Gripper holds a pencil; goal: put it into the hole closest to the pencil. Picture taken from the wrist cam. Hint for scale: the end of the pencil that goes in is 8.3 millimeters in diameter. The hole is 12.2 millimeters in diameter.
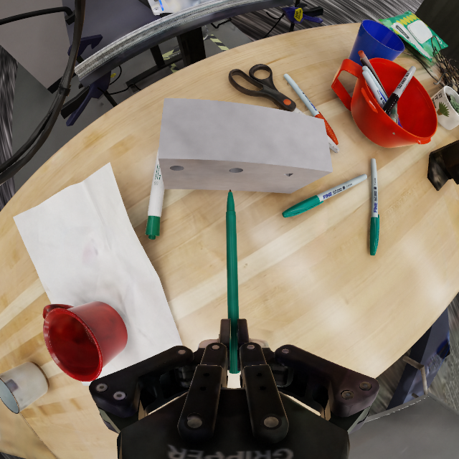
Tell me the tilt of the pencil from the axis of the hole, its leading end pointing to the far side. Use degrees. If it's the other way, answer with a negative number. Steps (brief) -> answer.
If it were straight, the pencil would be seen about 75° from end-on
It's seen about 61° from end-on
Its tail end leans 75 - 61 = 14° to the near side, so its leading end points to the far side
Answer: 14
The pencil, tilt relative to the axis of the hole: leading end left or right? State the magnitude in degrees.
0°
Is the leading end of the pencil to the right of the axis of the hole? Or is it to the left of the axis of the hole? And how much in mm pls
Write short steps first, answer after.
Leading end at [230, 189], hole at [236, 170]
Gap along the axis ≈ 17.4 mm
Pushed straight in, it lands at [229, 170]
Its miss has a component of 6.4 px left
Scale that way ≈ 1.14 px/mm
Offset = 6.4 / 1.14 = 5.6 mm
Answer: left, 5.6 mm
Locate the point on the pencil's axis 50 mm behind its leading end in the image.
[231, 246]
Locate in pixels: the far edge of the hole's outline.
[236, 172]
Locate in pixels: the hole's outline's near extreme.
[236, 168]
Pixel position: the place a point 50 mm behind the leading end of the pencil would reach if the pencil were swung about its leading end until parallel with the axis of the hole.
[231, 248]
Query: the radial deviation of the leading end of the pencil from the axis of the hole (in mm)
5.6 mm
